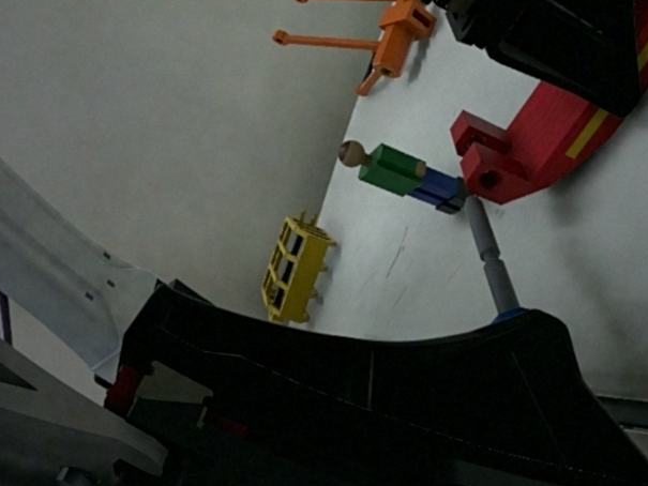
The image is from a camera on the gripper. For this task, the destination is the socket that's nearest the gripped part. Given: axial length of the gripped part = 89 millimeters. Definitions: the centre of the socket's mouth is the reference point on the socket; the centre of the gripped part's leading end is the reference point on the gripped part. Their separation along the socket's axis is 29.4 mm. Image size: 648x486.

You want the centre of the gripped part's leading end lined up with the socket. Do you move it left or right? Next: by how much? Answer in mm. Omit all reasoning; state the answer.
right, 10.0 mm
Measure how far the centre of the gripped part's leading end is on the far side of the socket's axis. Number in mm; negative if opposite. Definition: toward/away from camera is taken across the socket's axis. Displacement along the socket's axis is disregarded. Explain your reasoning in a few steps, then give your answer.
Leading end at (471, 199), socket at (476, 144)
Gap along the axis ≈ 29.4 mm
Pushed straight in, it lands at (459, 161)
Its miss has a component of 10.2 px away from the camera
Scale that way ≈ 1.79 px/mm
Offset = 10.2 / 1.79 = 5.7 mm
Answer: 5.7
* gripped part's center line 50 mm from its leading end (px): (500, 284)
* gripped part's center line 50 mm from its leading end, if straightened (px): (500, 285)
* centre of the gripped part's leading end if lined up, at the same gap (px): (490, 182)
